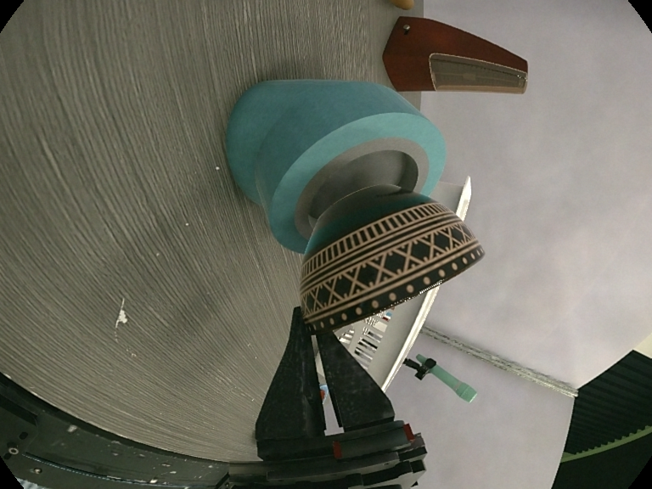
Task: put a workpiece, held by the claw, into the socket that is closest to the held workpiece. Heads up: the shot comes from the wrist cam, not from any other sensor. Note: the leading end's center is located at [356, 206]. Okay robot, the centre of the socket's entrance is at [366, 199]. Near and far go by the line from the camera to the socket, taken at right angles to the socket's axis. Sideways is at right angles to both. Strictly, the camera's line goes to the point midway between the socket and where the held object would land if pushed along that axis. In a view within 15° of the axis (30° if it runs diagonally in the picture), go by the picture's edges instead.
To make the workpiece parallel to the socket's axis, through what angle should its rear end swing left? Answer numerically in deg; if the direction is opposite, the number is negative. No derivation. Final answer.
-5
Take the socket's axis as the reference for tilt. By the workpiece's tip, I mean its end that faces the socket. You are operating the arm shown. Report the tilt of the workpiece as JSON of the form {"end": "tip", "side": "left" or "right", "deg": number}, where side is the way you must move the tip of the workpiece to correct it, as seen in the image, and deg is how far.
{"end": "tip", "side": "left", "deg": 5}
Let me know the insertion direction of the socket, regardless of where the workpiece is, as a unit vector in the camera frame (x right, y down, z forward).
[-0.37, -0.80, 0.47]
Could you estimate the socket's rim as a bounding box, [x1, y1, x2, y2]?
[308, 150, 417, 236]
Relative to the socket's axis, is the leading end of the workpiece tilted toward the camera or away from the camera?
toward
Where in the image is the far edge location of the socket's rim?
[380, 223]
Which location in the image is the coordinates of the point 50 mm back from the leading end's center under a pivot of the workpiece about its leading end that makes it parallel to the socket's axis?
[396, 274]
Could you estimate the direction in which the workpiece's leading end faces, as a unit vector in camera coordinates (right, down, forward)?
[-0.38, -0.90, 0.23]
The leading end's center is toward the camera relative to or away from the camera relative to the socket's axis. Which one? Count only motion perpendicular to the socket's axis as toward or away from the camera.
toward
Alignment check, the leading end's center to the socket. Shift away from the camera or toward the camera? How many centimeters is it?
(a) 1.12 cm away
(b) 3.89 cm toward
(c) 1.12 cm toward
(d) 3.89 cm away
a
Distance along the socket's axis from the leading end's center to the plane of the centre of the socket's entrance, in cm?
0.82 cm
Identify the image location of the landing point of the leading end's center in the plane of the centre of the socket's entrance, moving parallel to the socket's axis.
[351, 197]
